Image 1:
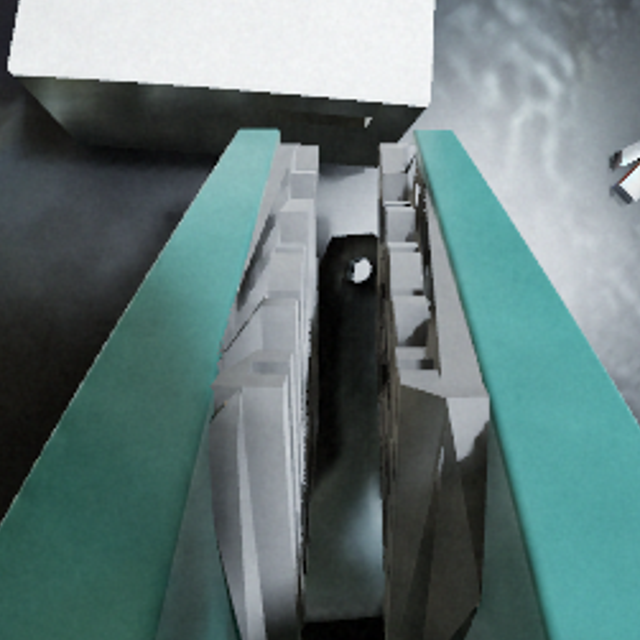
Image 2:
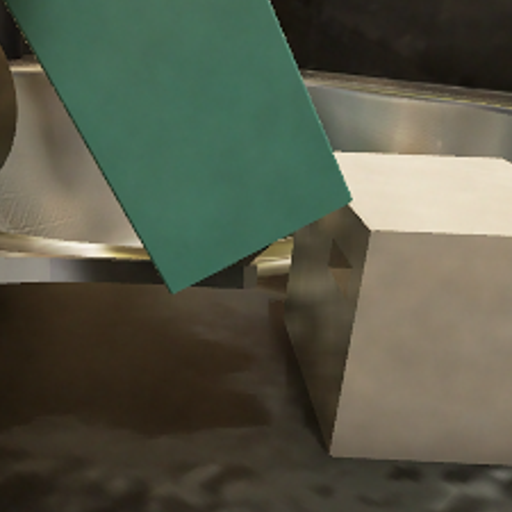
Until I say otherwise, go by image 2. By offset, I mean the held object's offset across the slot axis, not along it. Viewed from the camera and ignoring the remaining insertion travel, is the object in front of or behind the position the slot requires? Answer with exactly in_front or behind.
in_front

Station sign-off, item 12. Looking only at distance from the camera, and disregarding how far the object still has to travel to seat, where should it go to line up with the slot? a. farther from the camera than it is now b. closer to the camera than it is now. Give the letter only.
a

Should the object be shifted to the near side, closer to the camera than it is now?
No

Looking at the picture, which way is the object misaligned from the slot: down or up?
Down
